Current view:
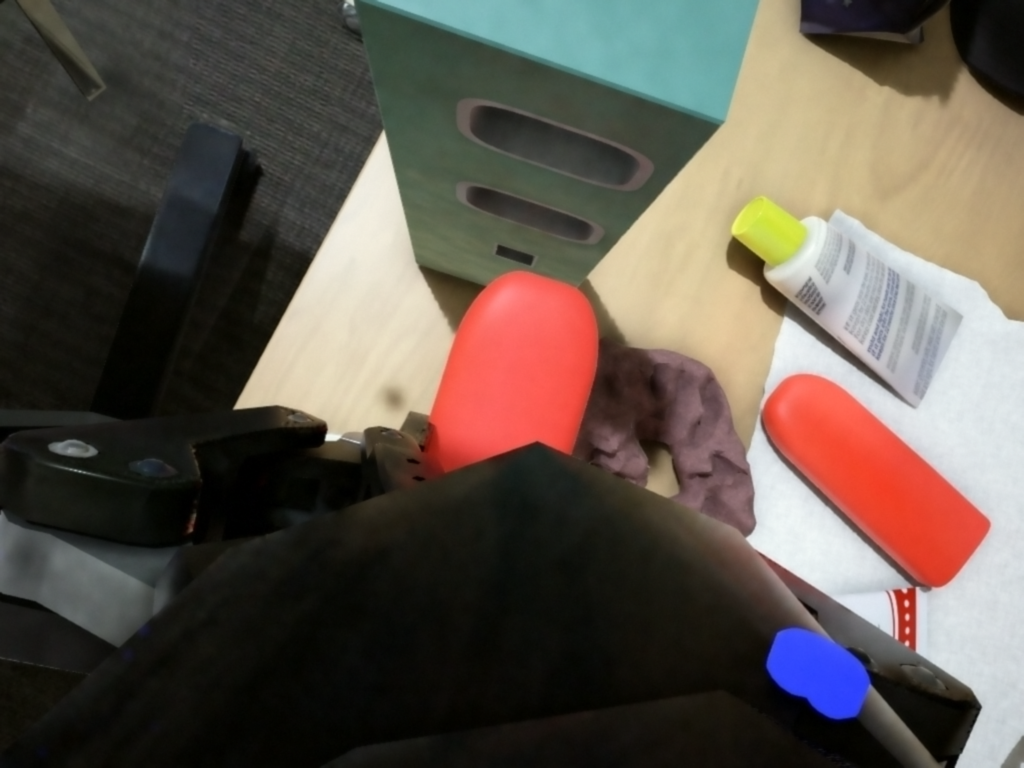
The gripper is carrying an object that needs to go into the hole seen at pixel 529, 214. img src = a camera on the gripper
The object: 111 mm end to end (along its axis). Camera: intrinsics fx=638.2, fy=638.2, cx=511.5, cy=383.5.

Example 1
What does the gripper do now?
Swing the object's tail end 13° nearer to the camera, pivoting on its leading end. Shift the object 10.3 mm to the left and 14.2 mm further from the camera. Then push it straight in.

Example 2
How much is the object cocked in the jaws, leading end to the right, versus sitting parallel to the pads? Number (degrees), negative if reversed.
0
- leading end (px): (548, 278)
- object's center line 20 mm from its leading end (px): (526, 350)
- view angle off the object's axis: 88°
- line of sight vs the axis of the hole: 70°
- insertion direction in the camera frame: [0.29, -0.95, 0.09]
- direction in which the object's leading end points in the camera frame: [0.29, -0.95, -0.14]

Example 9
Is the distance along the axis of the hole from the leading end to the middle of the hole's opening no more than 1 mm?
no
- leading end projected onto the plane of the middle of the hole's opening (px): (570, 208)
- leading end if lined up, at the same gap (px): (509, 280)
